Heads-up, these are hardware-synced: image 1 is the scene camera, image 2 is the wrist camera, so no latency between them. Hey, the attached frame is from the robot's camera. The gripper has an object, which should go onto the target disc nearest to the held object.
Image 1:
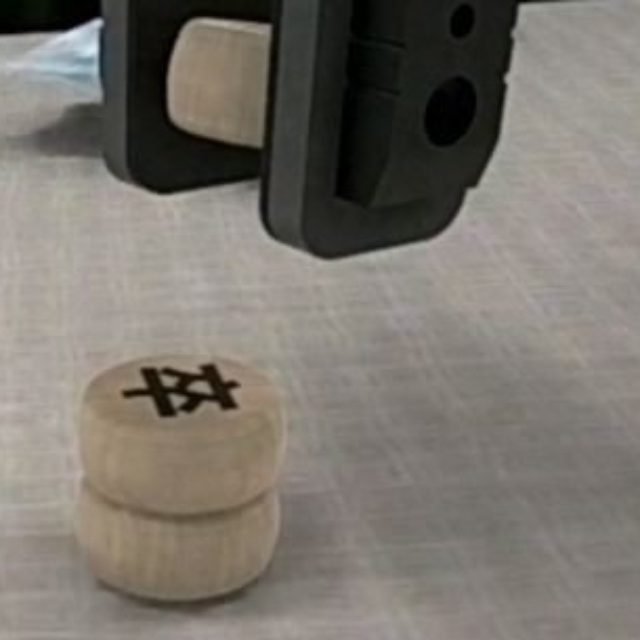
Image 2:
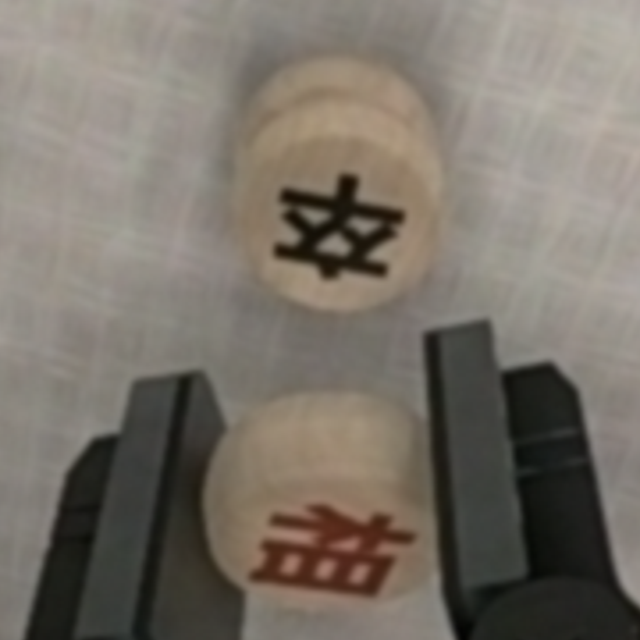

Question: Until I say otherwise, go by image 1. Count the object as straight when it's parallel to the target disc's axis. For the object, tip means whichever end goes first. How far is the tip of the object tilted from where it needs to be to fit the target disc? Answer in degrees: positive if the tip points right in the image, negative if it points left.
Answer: -9°
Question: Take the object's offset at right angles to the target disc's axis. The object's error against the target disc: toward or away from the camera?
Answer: Away
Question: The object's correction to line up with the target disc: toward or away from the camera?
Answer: Toward
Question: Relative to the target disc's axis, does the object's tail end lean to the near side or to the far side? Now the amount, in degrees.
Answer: Far side, 8 degrees
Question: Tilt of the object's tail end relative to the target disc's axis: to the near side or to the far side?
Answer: Far side
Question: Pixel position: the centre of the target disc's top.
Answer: (181, 389)
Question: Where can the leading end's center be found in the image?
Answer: (274, 138)
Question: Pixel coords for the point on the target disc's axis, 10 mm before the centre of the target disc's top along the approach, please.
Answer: (181, 307)
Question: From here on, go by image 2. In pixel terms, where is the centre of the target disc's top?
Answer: (337, 228)
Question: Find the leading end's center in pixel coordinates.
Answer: (330, 461)
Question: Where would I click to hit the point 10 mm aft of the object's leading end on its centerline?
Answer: (332, 543)
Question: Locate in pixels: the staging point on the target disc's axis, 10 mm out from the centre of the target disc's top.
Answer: (333, 275)
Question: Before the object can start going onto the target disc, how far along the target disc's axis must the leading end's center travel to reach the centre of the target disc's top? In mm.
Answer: 27.5 mm
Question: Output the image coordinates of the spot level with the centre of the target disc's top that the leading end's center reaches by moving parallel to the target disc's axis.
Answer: (342, 308)
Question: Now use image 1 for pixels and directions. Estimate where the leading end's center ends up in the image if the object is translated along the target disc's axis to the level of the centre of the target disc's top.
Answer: (264, 373)
